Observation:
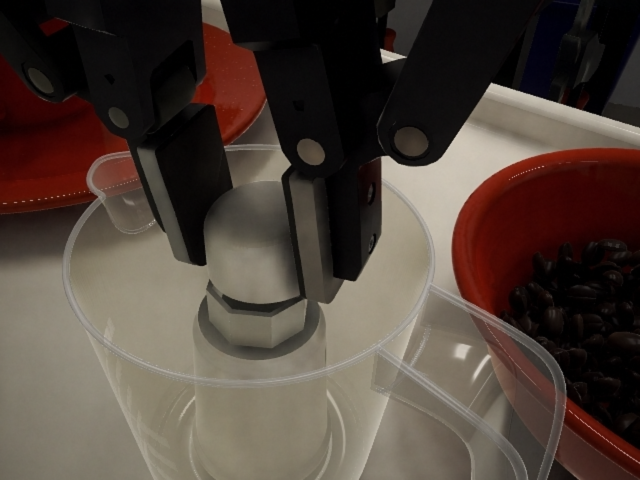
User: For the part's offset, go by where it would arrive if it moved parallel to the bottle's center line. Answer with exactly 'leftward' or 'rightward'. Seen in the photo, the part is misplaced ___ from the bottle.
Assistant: rightward
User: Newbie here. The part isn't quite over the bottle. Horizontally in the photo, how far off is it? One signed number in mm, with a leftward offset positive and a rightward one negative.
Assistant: -2.9 mm
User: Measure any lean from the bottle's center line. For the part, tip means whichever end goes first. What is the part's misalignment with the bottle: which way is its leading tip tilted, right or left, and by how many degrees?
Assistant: Right, 7 degrees
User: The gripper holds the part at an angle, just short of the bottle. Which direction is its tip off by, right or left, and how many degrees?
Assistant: Right, 7 degrees
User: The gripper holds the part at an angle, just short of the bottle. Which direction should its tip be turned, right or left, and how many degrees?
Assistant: Left, 7 degrees
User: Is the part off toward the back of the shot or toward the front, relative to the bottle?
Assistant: Toward the back
